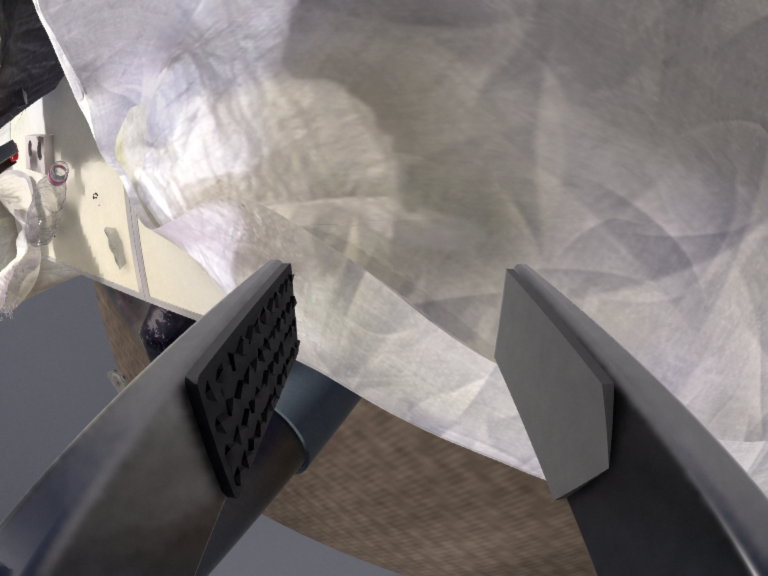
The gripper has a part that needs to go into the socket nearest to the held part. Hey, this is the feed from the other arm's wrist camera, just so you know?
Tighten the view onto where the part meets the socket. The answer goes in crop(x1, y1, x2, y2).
crop(0, 100, 100, 200)
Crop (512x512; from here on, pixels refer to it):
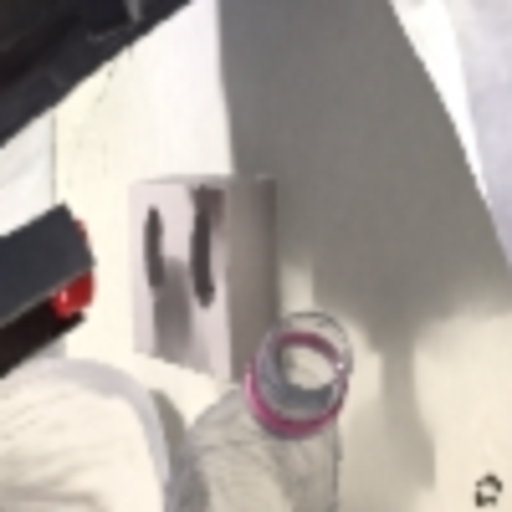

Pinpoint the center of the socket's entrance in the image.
(154, 252)

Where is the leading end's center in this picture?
(85, 261)

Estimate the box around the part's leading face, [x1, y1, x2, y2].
[75, 216, 95, 306]

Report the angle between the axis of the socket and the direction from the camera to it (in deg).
75.4

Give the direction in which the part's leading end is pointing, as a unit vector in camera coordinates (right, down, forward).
[0.41, -0.42, 0.81]

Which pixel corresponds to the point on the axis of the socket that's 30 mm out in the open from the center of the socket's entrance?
(76, 268)

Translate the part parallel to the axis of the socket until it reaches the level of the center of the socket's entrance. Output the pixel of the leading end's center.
(153, 247)

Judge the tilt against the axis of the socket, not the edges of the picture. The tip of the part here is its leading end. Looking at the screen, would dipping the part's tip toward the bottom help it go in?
Yes

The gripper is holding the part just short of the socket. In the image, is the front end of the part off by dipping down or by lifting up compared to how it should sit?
up

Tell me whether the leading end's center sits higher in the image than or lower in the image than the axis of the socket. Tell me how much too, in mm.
1.8 mm higher
